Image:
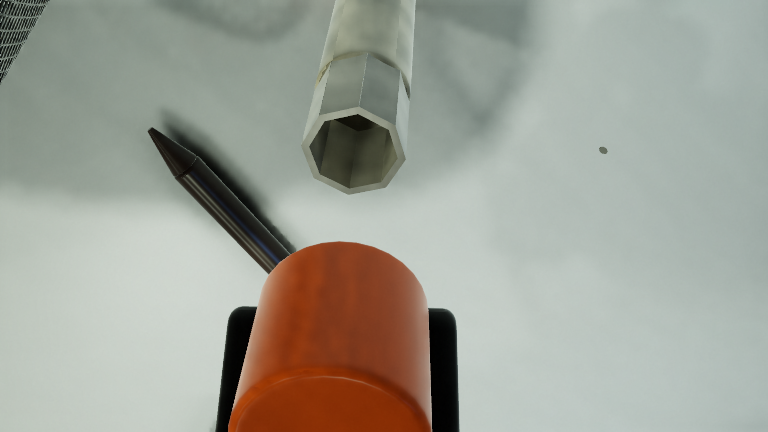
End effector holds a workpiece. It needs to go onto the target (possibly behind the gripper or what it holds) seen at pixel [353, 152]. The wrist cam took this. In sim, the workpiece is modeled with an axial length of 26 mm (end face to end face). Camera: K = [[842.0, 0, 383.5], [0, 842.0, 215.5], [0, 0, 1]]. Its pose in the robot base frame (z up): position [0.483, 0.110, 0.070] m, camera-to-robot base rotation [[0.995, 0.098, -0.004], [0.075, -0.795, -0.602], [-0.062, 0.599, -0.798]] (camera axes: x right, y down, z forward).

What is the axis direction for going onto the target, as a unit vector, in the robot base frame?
[0.00, 0.00, -1.00]
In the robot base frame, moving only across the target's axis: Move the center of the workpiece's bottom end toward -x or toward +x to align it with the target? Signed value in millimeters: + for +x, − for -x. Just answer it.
-2.3
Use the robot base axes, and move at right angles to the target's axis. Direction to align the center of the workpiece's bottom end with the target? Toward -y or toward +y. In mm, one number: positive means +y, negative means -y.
0.4
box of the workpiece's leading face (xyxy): [260, 238, 427, 370]
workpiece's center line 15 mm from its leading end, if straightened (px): (332, 386)
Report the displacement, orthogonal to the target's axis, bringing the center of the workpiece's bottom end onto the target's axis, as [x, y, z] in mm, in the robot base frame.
[-2.3, 0.4, 0.0]
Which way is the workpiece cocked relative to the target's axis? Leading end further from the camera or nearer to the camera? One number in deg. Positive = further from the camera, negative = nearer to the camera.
5
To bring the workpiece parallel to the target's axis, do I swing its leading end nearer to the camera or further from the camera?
nearer
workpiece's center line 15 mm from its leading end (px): (336, 379)
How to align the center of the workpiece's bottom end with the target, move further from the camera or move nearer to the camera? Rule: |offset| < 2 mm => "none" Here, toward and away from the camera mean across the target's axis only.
none
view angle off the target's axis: 33°
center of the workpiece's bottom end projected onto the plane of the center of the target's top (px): (366, 155)
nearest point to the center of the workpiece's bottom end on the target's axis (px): (328, 304)
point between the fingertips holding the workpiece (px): (343, 327)
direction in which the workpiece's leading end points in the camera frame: [0.03, -0.53, 0.85]
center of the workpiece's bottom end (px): (344, 307)
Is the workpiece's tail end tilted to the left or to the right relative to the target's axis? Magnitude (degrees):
1° right
